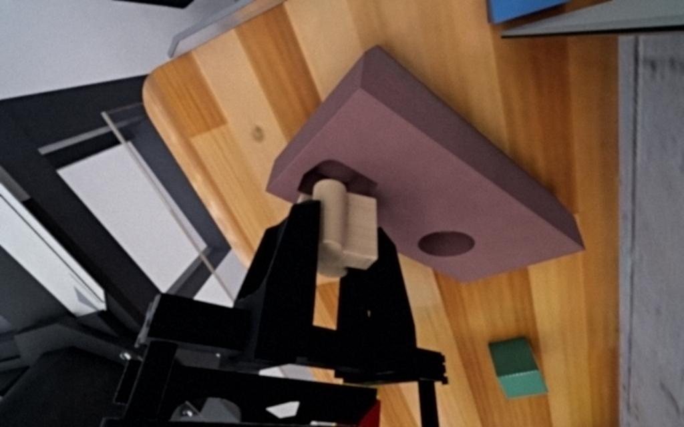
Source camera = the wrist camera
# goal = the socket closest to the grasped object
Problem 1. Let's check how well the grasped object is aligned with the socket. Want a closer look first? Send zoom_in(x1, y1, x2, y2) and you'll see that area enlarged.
zoom_in(270, 110, 460, 300)
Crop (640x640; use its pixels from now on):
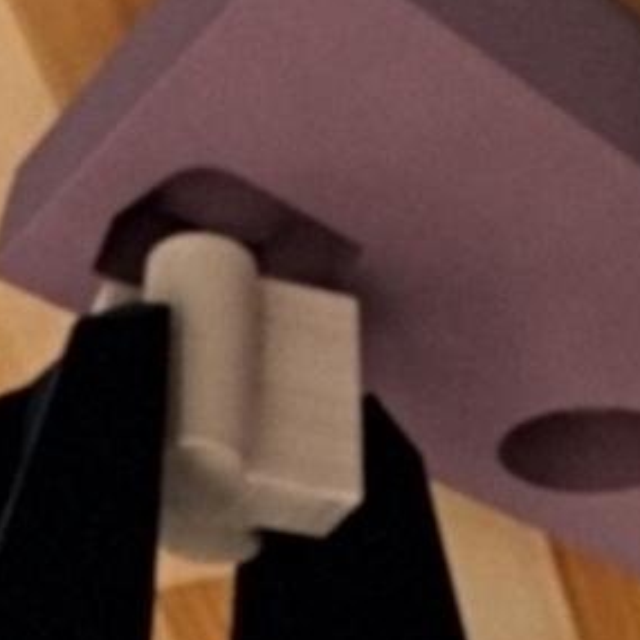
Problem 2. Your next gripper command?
Tilt the grasped object's rear end 4 deg left, pivoting on its leading end. Move the grasped object 0.0016 m to the far side. Then guide it straight in.
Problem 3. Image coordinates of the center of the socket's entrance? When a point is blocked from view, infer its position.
[222, 259]
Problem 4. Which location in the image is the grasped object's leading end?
[215, 315]
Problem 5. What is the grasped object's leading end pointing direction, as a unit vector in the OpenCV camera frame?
[0.04, -0.84, 0.54]
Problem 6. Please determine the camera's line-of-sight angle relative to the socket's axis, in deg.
53 deg
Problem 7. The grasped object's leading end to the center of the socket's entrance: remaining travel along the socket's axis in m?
0.0097 m
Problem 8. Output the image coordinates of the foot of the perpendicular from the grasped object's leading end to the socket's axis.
[212, 322]
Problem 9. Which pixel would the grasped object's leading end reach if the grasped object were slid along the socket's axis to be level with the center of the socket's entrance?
[224, 252]
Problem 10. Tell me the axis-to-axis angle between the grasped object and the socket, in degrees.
4 deg
